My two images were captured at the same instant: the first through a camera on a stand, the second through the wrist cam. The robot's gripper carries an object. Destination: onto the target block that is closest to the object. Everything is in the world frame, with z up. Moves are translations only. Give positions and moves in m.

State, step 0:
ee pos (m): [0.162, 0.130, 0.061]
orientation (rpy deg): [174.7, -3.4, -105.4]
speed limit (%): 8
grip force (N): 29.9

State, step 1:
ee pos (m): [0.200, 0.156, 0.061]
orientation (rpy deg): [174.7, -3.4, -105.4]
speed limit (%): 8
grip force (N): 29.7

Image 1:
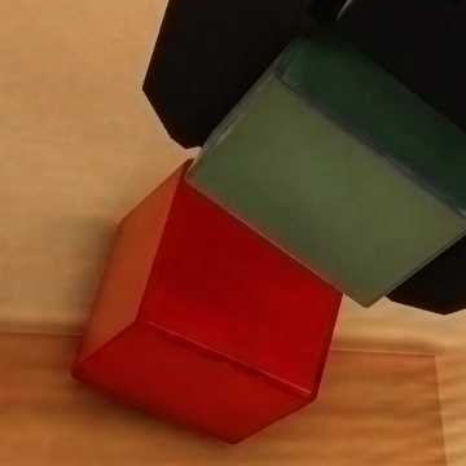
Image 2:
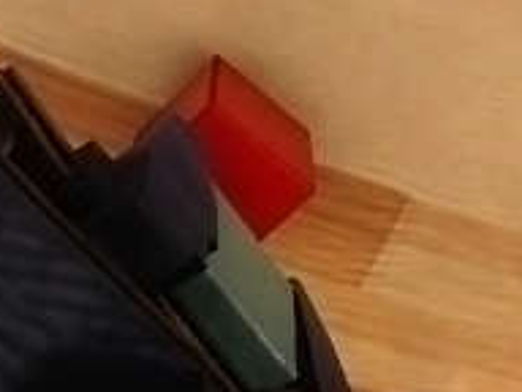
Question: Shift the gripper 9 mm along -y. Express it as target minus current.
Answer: [0.000, -0.009, 0.000]

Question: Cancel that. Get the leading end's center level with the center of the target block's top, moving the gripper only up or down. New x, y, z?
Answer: [0.200, 0.156, 0.025]

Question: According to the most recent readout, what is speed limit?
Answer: 8%
